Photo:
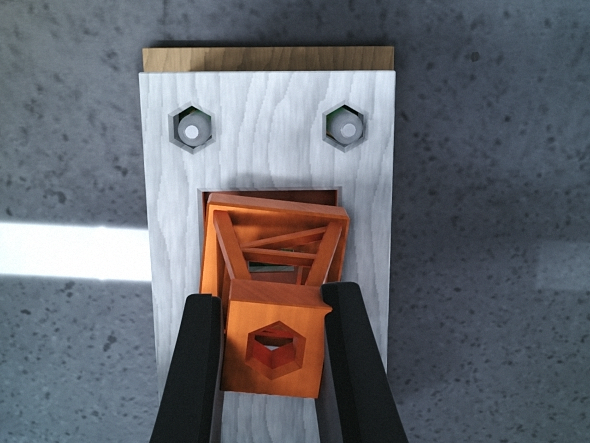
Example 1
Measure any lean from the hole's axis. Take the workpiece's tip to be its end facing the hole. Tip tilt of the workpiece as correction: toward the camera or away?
As correction, the tip should be tilted 3° away from the camera.
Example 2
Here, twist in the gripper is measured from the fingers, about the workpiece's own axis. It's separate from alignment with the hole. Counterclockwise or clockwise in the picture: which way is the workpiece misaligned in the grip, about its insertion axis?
clockwise
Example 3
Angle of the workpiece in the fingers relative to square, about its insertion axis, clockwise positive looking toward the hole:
+7°
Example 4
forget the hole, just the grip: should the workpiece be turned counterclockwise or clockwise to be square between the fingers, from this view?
counterclockwise
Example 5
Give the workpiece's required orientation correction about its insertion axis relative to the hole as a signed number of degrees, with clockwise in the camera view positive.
-7°
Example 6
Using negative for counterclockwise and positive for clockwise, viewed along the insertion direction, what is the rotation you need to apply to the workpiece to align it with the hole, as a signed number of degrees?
-7°
